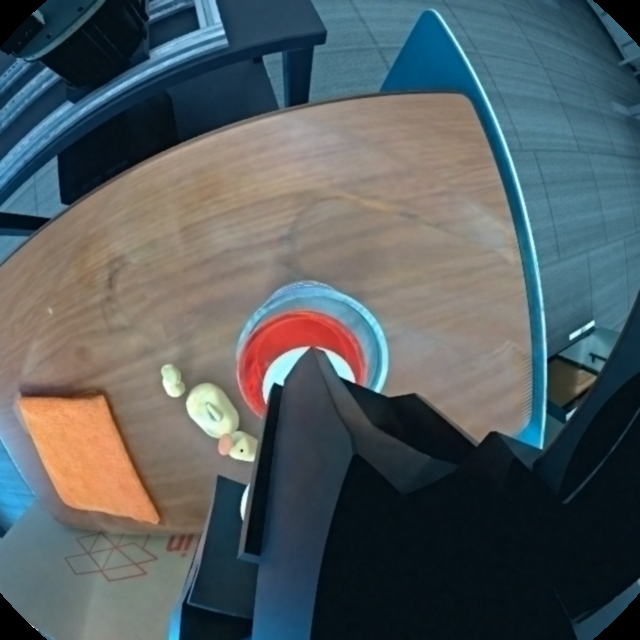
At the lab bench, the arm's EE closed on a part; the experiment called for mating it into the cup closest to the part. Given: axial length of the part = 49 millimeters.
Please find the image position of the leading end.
x=309, y=388
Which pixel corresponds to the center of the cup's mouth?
x=302, y=377
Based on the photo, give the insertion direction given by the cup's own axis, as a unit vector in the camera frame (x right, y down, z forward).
[-0.08, -0.18, 0.98]
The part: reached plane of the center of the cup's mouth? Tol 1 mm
No
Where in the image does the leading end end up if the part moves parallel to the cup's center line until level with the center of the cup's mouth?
x=307, y=375
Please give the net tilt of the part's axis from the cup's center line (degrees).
5 degrees
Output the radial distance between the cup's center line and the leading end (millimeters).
2.0 mm
